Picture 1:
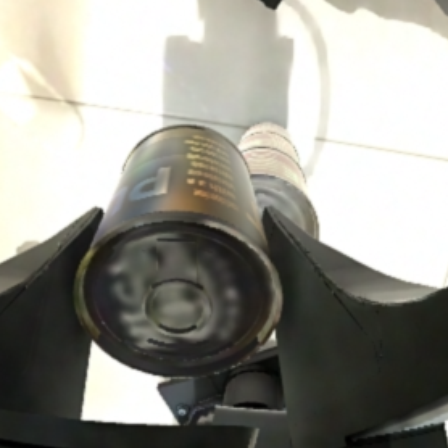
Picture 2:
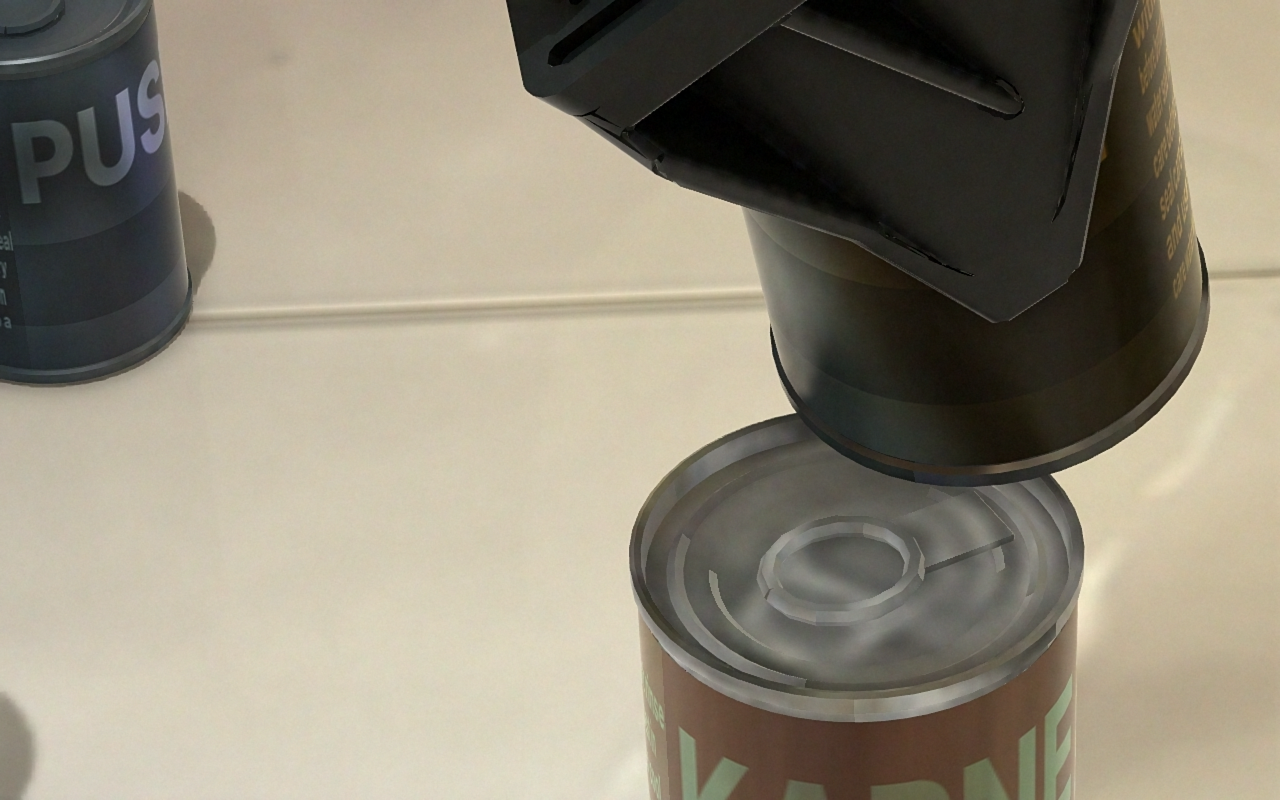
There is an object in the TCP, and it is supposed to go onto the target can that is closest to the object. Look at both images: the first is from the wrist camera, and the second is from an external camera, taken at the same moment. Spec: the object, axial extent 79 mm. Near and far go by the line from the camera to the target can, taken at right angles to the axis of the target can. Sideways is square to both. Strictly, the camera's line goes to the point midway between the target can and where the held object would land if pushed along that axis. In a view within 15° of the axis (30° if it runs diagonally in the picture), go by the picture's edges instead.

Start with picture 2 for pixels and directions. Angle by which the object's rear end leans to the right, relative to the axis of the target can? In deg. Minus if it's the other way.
-8
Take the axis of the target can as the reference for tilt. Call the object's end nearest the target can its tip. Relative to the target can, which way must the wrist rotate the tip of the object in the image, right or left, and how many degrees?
Left, 8 degrees
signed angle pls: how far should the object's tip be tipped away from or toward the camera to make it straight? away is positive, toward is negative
-11°
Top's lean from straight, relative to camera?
11° toward the camera.
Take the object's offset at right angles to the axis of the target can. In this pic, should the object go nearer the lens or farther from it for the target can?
Nearer
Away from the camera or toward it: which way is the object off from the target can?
away
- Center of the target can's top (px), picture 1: (257, 234)
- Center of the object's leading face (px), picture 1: (186, 187)
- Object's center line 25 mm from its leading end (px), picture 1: (184, 214)
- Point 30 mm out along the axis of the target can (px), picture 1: (254, 261)
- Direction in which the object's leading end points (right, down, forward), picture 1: [-0.01, -0.31, 0.95]
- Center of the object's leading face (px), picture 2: (990, 317)
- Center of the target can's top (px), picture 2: (856, 545)
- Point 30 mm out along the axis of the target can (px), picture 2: (852, 343)
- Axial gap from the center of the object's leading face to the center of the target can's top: 8.3 mm
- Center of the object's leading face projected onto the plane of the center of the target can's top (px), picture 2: (990, 371)
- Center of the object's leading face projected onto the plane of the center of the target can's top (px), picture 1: (189, 182)
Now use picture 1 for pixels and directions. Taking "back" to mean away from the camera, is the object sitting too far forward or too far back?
too far forward
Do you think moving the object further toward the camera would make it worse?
Yes
